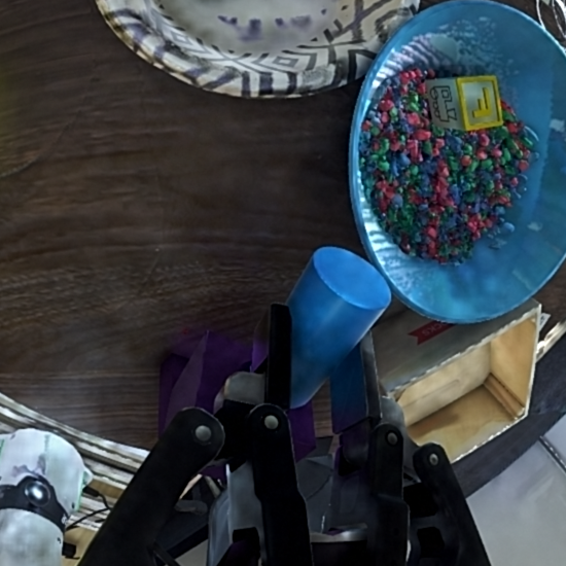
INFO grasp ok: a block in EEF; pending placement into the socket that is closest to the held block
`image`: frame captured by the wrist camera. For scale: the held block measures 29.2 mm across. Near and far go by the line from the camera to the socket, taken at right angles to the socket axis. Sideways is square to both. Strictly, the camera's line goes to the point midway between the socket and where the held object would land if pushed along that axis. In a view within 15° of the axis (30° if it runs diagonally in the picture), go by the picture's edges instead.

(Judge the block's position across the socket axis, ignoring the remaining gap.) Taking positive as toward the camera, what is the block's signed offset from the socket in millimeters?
+6 mm
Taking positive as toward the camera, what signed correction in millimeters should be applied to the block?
-6 mm
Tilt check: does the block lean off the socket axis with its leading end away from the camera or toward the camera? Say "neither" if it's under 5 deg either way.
Away
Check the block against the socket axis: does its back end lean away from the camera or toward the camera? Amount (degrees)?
9 deg toward
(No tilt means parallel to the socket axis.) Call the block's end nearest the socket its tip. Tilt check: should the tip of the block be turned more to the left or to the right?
left
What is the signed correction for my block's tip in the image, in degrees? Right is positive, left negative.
-5°
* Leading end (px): (281, 379)
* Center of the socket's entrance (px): (265, 388)
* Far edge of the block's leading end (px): (297, 360)
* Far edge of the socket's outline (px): (280, 372)
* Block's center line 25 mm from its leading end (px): (307, 342)
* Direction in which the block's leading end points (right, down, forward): [-0.38, 0.60, 0.70]
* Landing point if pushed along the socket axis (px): (263, 399)
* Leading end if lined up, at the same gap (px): (283, 368)
